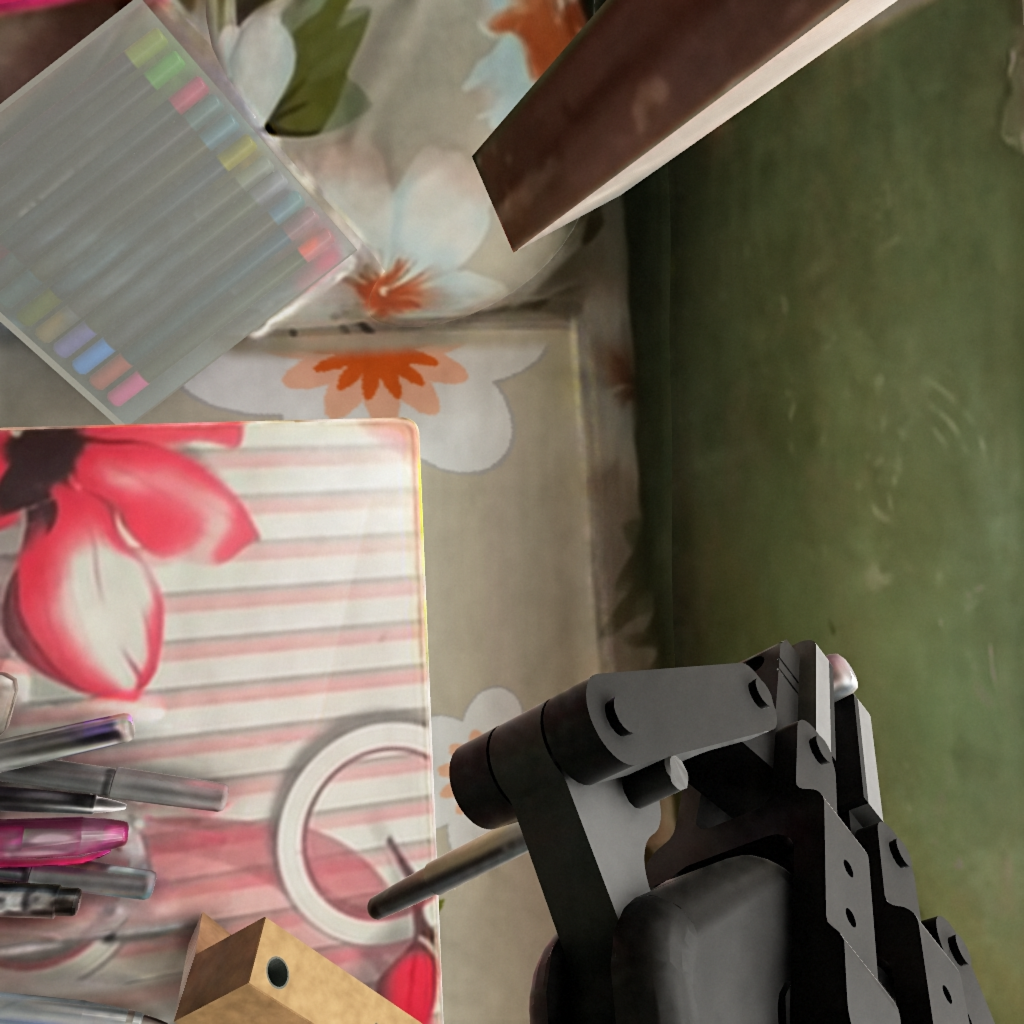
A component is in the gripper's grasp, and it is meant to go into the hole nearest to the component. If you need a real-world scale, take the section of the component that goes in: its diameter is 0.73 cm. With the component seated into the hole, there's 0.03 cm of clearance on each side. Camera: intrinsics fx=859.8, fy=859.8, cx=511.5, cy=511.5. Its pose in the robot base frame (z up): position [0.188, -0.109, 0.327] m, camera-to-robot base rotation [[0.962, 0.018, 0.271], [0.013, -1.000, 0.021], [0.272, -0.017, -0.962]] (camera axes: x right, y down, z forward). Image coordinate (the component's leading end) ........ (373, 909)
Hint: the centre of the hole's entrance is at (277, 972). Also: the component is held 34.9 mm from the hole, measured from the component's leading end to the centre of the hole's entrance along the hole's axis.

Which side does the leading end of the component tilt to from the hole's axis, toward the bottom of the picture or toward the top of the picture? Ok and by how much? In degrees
1 degree up
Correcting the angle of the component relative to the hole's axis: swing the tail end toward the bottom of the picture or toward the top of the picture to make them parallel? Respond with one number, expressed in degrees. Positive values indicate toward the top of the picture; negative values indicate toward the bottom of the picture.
1
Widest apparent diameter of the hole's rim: 29 px
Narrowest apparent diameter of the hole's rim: 19 px
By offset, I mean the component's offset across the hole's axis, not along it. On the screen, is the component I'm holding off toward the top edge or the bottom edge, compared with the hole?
top
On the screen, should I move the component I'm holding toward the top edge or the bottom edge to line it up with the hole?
bottom
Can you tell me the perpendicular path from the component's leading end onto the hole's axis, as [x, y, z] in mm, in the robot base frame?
[-3.2, -2.1, 6.4]
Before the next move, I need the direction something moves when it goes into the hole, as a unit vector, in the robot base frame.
[-0.68, -0.53, -0.51]
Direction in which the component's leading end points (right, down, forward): [-0.75, 0.53, 0.40]
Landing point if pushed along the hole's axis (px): (288, 954)
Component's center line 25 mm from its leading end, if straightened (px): (438, 875)
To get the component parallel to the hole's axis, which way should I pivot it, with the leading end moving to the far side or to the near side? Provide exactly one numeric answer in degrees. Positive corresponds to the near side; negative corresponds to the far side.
7
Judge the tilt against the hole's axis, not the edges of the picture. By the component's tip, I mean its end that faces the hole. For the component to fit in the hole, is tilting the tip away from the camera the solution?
No
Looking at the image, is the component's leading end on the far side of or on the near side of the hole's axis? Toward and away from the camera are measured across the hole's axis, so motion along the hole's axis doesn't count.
Far side
